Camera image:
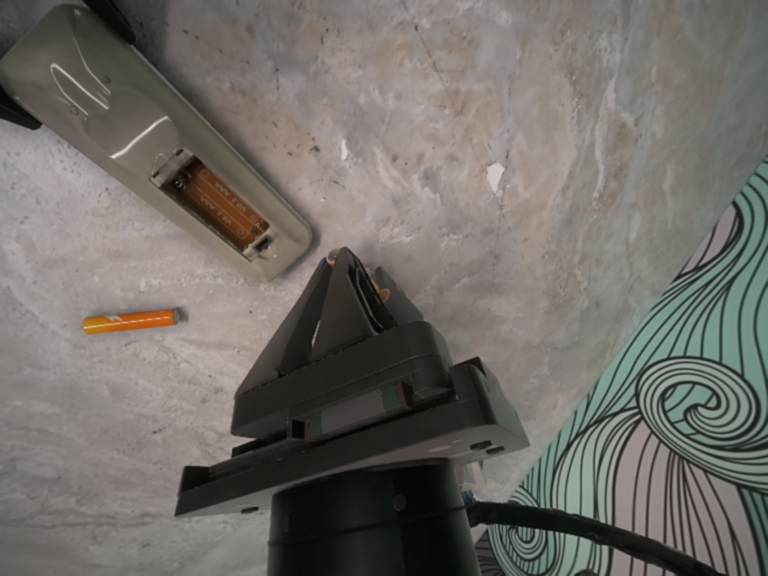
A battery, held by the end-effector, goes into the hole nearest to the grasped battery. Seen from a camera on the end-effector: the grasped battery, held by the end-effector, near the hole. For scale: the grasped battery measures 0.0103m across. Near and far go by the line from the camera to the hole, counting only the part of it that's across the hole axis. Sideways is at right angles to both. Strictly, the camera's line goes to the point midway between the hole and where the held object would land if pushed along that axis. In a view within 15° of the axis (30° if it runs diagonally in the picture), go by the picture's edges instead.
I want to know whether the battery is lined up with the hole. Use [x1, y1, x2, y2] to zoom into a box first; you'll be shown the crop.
[320, 240, 420, 340]
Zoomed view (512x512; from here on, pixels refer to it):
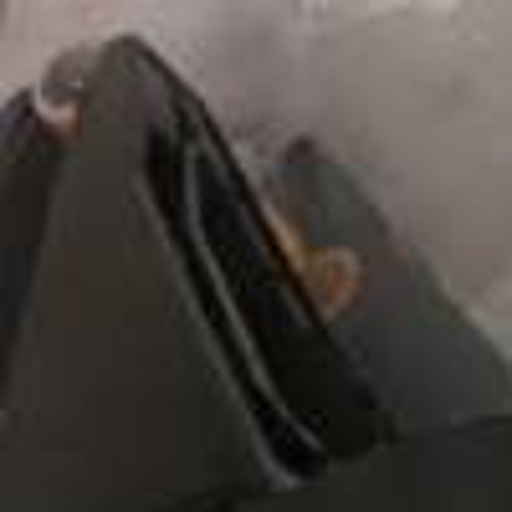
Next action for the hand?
Tilt the battery's back end 18 deg away from the camera, pivoting on its leading end. Move the battery 2.1 mm up in the image. Then push it straight in.
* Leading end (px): (269, 268)
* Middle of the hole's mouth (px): (315, 289)
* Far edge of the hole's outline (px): (298, 273)
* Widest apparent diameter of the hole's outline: 90 px
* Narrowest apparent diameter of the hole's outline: 49 px
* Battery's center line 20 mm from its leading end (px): (187, 188)
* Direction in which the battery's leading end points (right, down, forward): [0.43, 0.46, 0.78]
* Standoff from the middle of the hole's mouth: 7.0 mm
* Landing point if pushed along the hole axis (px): (303, 301)
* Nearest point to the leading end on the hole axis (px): (281, 256)
